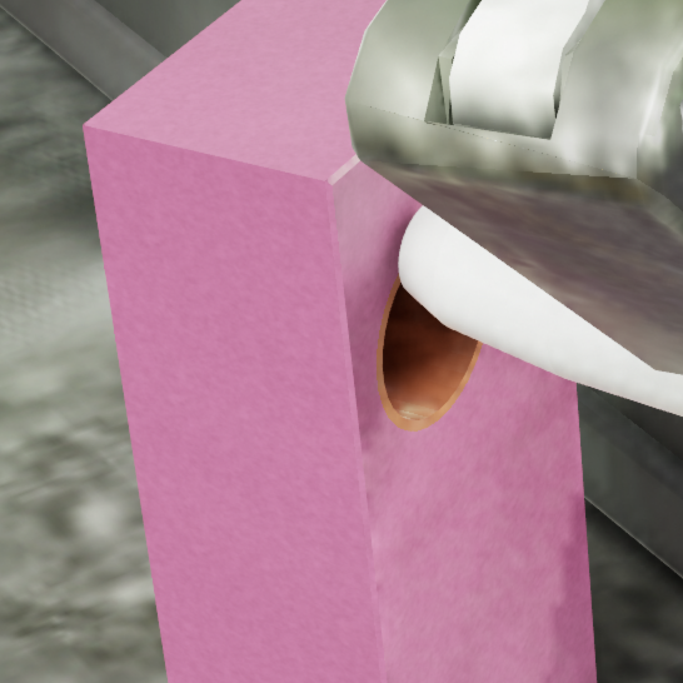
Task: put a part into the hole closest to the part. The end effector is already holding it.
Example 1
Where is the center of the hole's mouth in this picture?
[435, 326]
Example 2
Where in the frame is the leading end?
[421, 245]
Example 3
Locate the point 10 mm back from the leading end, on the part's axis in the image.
[502, 268]
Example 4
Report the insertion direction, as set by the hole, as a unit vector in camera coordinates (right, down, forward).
[-0.85, -0.23, 0.47]
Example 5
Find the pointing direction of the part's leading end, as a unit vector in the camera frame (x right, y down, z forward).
[-0.85, -0.27, 0.44]
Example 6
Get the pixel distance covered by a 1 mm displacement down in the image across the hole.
9.2
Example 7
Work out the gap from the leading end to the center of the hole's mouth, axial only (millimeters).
1
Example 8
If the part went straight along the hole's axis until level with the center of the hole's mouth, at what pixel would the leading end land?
[413, 243]
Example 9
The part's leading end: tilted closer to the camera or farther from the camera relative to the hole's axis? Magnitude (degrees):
2° closer
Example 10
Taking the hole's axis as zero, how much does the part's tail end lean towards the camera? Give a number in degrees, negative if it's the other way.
-2
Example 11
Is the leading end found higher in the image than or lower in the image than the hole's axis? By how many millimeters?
8 mm higher
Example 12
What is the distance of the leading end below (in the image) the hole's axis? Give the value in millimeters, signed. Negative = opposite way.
-8
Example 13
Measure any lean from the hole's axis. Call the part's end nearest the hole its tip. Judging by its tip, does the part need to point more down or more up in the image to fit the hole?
down
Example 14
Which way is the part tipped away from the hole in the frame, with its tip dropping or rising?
rising
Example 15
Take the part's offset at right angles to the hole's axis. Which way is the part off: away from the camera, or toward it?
toward
